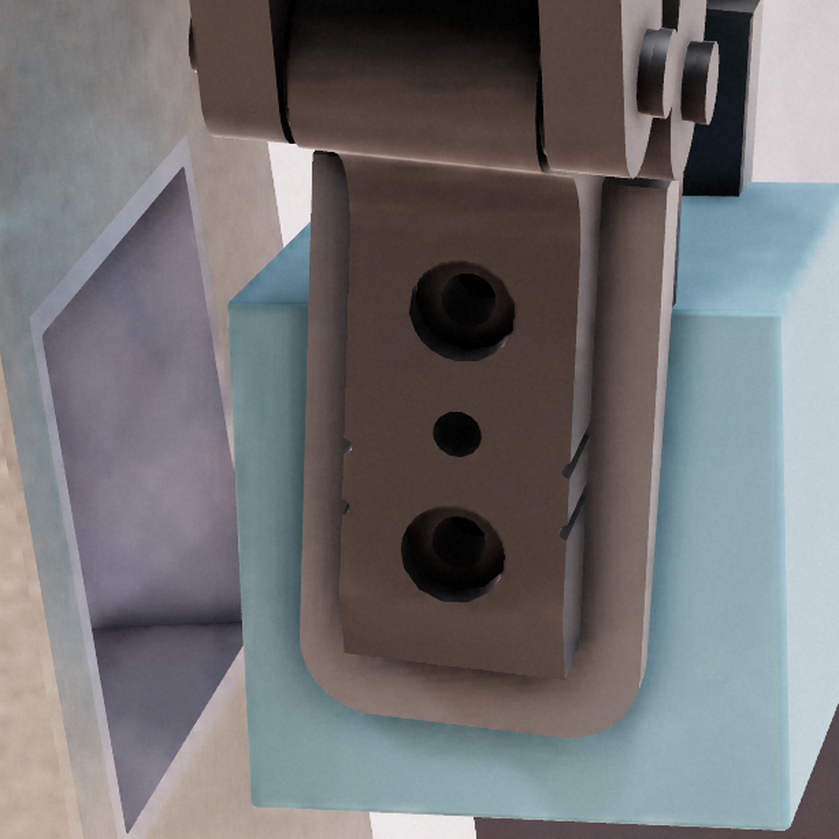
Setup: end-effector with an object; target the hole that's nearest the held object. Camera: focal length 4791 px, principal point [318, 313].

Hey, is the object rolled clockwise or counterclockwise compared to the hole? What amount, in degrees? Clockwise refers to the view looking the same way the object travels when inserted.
Clockwise, 4°

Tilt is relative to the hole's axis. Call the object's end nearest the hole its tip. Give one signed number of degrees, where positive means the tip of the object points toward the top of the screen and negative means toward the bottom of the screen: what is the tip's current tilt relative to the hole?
5

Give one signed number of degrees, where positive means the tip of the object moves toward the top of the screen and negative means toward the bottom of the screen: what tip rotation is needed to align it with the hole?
-5

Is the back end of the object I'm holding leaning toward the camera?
No.

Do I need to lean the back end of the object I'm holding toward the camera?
Yes.

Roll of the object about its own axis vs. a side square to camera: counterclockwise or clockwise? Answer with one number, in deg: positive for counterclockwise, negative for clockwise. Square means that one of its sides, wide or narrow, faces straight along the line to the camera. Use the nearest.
17

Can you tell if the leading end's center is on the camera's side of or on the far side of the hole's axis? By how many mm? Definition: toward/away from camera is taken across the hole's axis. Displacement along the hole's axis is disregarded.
Far side, 0.2 mm

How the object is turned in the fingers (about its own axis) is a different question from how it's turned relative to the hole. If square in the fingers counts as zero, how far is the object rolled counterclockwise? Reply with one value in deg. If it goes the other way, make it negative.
-5

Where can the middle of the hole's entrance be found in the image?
[157, 488]

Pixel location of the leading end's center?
[301, 480]

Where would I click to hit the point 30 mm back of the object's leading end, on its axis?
[741, 492]

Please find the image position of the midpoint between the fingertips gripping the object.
[530, 498]

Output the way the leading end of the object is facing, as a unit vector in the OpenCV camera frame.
[-0.97, -0.02, 0.23]

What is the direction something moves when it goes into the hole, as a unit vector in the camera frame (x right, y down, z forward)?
[-0.96, 0.06, 0.26]

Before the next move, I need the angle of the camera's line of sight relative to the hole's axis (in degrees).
73°

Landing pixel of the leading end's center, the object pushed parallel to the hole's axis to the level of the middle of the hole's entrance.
[157, 488]

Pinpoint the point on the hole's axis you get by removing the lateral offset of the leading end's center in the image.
[300, 480]
